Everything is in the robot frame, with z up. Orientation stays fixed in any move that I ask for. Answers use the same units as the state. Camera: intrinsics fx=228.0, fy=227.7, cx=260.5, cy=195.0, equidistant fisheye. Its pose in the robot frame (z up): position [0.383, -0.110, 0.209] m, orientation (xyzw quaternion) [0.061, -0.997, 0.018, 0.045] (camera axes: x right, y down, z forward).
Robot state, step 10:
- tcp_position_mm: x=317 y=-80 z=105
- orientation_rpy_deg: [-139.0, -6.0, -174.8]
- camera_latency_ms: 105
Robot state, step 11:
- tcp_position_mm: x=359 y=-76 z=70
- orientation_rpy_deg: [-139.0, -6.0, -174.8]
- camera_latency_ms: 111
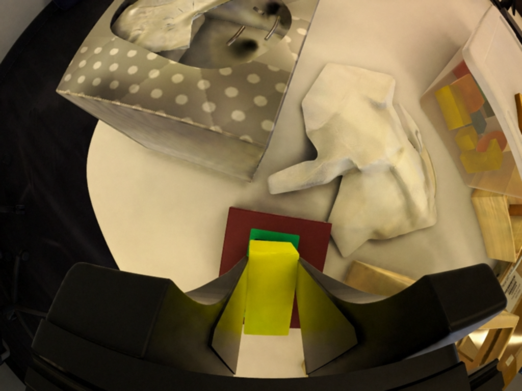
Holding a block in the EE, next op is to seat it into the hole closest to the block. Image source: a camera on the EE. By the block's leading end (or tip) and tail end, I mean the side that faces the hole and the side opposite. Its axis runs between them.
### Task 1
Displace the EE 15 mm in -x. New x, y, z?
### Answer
x=344 y=-76 z=70
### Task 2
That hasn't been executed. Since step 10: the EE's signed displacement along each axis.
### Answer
x=42 y=4 z=-35
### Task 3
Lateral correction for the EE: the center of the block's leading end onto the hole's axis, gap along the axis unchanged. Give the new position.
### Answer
x=357 y=-73 z=70
